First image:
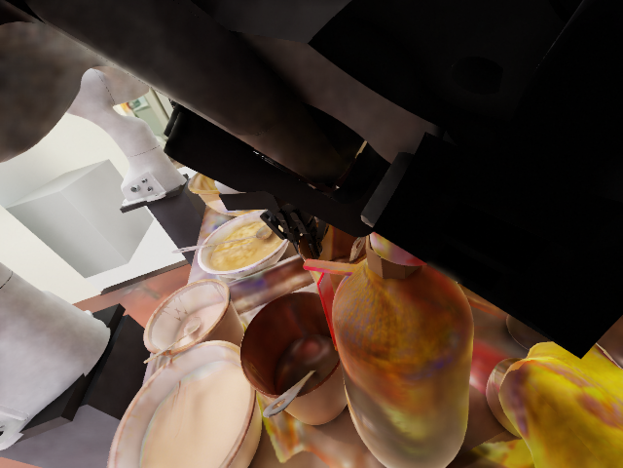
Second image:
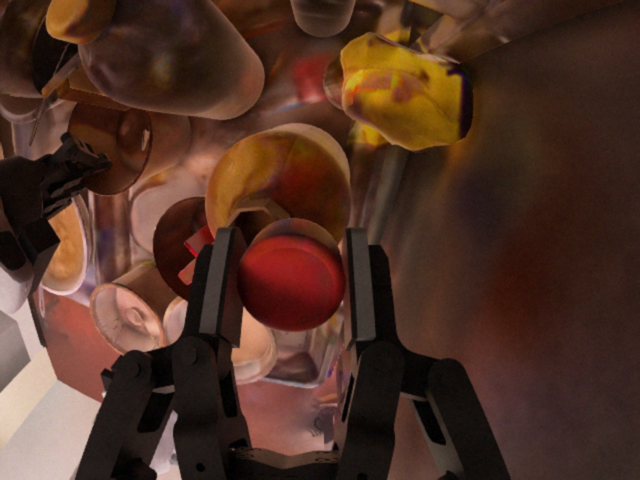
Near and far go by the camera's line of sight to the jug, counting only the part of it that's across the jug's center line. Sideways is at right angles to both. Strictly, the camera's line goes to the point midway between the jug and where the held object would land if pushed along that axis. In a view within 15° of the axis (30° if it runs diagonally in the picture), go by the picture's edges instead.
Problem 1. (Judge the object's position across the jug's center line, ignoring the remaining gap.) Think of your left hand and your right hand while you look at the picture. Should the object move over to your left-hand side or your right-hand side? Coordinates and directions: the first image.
It should move over to the left-hand side.
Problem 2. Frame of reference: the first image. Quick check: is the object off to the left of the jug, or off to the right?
It's off to the right.
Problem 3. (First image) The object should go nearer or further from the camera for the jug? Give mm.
Further, 16.3 mm.
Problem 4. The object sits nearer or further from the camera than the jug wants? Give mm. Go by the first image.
Nearer, 16.3 mm.
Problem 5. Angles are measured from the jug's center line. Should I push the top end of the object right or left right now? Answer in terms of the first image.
Left
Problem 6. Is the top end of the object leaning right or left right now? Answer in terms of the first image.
Right
